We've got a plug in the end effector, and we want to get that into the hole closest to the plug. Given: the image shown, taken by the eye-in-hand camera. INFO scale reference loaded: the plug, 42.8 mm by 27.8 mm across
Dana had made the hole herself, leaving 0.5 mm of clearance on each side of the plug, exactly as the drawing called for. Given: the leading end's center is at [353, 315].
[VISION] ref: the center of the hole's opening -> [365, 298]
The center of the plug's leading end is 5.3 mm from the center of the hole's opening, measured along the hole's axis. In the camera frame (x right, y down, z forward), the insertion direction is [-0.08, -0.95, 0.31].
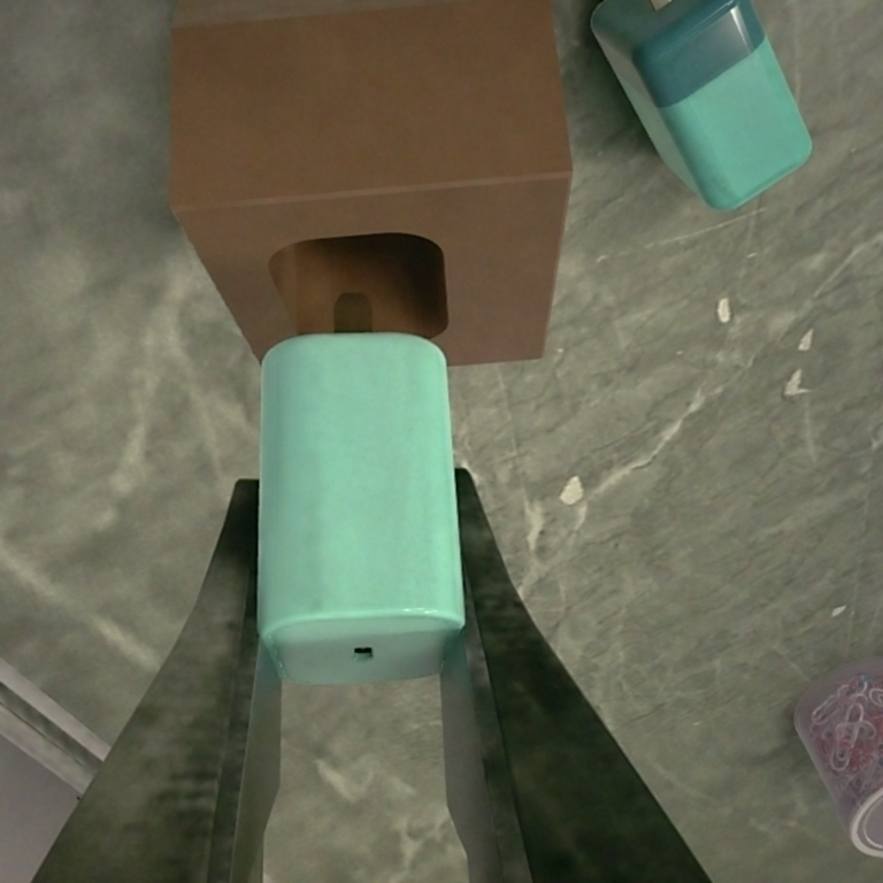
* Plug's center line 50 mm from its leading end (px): [361, 601]
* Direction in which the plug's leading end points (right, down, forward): [-0.06, -0.91, 0.42]
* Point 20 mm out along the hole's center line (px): [371, 404]
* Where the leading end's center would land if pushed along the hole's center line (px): [351, 287]
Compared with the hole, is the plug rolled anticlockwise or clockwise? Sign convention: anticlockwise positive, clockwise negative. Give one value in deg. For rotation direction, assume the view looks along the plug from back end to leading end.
-6
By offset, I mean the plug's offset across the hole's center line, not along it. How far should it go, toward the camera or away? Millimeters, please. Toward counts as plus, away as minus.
-4.5 mm
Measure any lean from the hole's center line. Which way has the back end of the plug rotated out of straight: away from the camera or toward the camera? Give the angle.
Toward the camera, 7°
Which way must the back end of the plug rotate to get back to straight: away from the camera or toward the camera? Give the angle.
Away from the camera, 7°
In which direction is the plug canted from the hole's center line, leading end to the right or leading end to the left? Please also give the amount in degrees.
Right, 1°
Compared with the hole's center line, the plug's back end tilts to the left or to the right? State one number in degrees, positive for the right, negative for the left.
-1
